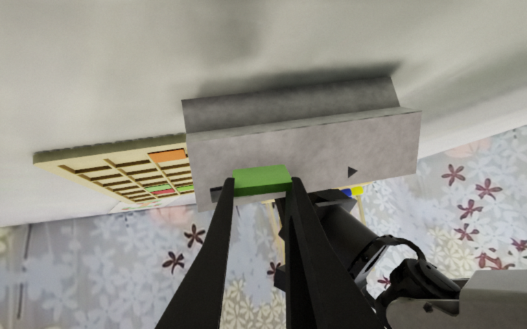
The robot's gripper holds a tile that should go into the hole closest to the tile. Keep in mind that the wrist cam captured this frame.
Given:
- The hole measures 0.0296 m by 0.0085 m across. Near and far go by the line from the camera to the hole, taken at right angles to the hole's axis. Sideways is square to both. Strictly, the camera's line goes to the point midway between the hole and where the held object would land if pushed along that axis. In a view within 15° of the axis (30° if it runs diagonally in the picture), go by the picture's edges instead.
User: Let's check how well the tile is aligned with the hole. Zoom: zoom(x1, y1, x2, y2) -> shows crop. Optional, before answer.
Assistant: zoom(170, 100, 330, 260)
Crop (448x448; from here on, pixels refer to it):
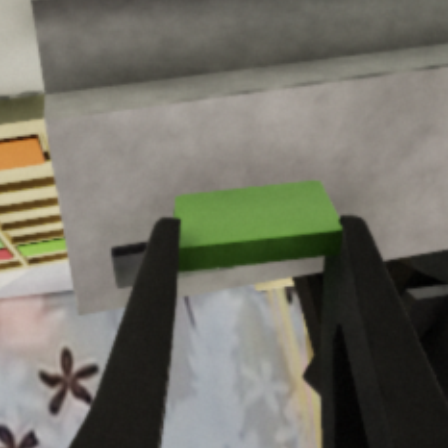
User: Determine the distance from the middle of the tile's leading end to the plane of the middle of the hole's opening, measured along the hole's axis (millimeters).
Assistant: 11.2 mm
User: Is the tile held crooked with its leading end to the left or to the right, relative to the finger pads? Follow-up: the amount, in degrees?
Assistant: 0°
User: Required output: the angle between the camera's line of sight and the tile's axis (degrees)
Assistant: 18°
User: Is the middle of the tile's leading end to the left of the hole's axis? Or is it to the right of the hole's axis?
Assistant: Right
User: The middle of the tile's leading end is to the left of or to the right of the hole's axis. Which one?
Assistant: Right
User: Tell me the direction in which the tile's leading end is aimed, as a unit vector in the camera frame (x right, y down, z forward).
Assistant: [-0.08, -0.29, 0.95]
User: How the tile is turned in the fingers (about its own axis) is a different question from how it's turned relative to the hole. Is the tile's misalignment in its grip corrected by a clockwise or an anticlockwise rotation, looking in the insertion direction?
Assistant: Clockwise
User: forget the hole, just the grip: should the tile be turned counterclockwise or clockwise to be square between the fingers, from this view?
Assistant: clockwise
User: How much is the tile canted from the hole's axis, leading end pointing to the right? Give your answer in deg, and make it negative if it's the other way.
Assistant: +7
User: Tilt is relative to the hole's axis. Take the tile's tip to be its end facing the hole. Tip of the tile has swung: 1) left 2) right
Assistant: 2
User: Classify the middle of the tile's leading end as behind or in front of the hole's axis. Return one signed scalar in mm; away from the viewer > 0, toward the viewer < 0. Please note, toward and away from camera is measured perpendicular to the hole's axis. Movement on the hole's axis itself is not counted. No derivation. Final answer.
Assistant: -9.9
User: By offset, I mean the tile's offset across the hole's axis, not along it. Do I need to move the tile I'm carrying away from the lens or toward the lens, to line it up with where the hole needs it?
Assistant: I need to move it away from the lens.
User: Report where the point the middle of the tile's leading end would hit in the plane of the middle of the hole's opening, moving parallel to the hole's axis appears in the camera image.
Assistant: (235, 177)
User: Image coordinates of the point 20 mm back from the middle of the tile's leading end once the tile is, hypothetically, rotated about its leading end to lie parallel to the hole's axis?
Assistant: (278, 240)
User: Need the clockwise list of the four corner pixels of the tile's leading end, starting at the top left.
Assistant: (174, 194), (320, 178), (321, 200), (177, 216)
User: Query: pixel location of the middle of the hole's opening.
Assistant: (192, 255)
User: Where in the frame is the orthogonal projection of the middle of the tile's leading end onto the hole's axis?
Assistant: (202, 280)
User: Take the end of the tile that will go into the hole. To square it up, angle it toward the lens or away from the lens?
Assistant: Toward the lens
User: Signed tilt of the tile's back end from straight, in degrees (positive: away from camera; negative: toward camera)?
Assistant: -5°
